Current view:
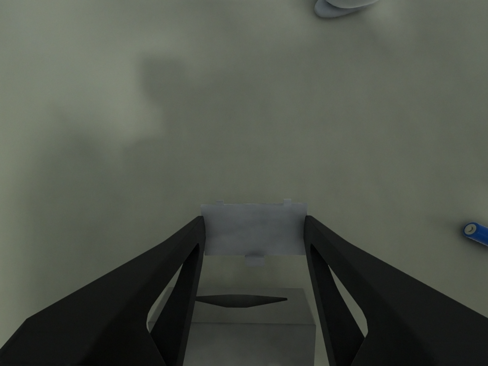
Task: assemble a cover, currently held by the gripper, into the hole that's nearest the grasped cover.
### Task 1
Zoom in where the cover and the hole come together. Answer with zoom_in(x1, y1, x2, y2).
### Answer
zoom_in(130, 120, 370, 360)
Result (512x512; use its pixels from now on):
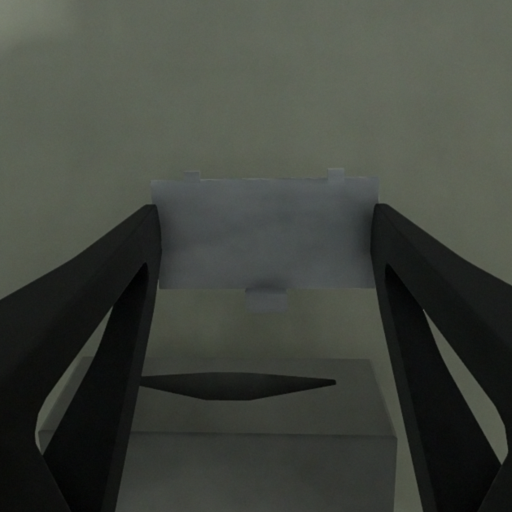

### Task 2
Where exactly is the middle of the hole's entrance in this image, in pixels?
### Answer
x=228, y=385

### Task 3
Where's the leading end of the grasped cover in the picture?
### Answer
x=266, y=308

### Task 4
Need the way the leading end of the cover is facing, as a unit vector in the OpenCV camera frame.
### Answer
[0.03, 0.97, 0.22]

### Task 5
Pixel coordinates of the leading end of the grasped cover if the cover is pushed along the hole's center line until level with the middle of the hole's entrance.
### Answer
x=268, y=400

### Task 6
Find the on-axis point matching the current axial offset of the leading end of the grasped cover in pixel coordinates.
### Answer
x=224, y=296

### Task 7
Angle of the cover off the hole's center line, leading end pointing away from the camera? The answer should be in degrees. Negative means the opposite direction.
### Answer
1

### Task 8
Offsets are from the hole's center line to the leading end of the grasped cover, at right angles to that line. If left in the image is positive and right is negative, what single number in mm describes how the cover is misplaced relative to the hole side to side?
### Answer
-11.3 mm

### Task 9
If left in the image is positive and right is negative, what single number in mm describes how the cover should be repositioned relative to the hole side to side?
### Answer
+11.3 mm

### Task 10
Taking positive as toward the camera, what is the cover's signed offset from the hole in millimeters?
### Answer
+5.9 mm

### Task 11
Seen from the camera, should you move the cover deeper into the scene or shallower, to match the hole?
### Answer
Deeper
